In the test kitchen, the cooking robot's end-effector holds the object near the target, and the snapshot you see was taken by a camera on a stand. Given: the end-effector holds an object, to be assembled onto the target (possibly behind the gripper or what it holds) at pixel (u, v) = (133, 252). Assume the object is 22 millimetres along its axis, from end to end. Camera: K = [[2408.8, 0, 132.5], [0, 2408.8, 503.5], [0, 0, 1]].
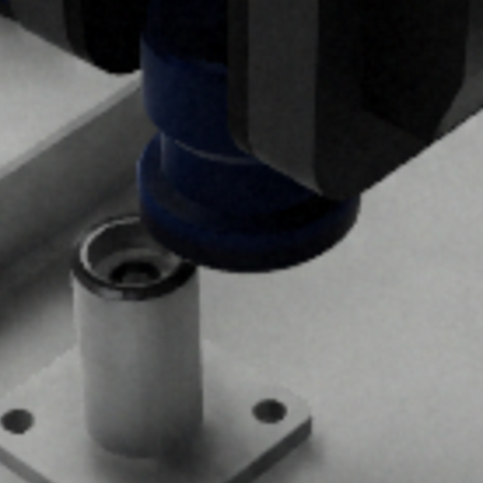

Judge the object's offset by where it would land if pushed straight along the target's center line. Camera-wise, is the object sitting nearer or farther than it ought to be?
farther

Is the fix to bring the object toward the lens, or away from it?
Toward the lens, 2 mm.

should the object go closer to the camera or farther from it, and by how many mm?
closer to the camera, 2 mm

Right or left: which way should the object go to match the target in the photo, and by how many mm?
Left, 8 mm
